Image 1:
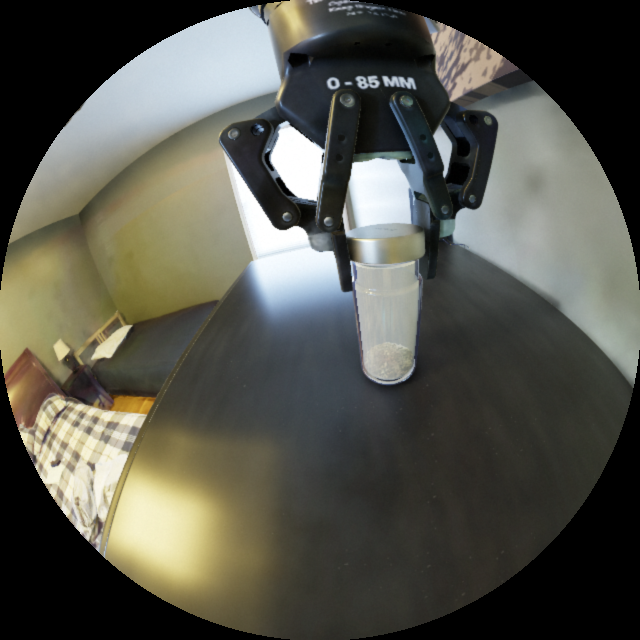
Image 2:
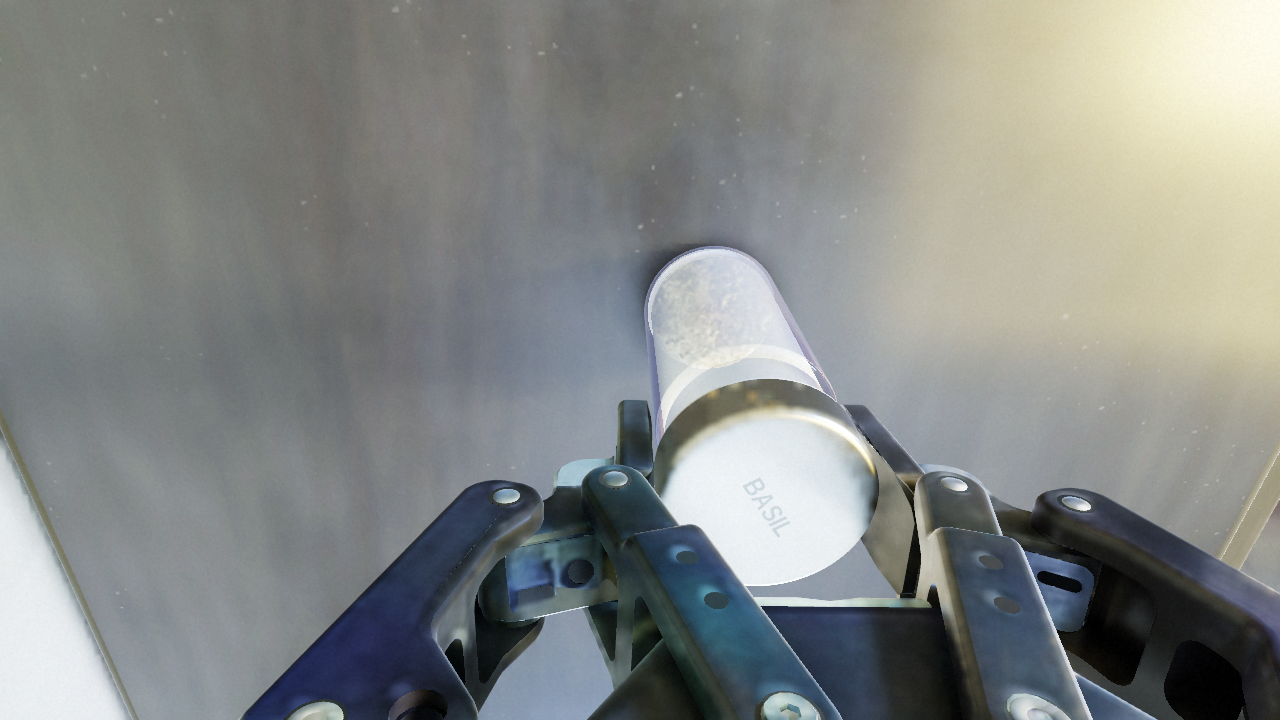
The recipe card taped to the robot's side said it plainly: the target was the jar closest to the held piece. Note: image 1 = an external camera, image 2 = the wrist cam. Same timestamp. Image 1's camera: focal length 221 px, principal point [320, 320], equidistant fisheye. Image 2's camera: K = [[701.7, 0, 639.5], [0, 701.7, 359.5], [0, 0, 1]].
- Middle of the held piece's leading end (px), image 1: [386, 252]
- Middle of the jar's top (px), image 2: [748, 432]
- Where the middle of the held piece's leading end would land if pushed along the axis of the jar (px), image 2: [745, 428]
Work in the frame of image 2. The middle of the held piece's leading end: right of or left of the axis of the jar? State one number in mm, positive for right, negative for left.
0
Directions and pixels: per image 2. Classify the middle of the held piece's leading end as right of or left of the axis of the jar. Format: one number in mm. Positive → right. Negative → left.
0
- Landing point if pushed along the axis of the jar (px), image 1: [388, 276]
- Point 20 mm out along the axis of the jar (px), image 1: [383, 243]
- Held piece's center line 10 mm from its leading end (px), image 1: [384, 235]
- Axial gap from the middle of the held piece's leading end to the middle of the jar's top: 15 mm
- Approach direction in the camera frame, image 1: [0.19, 0.82, 0.53]
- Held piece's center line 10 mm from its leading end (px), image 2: [765, 495]
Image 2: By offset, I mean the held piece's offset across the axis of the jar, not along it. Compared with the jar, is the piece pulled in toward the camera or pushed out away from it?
Pulled in
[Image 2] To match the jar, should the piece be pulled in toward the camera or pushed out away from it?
Pushed out
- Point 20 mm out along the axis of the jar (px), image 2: [764, 484]
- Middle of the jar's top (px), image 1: [386, 275]
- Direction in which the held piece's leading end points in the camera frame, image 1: [0.20, 0.83, 0.52]
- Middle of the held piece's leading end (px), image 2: [756, 465]
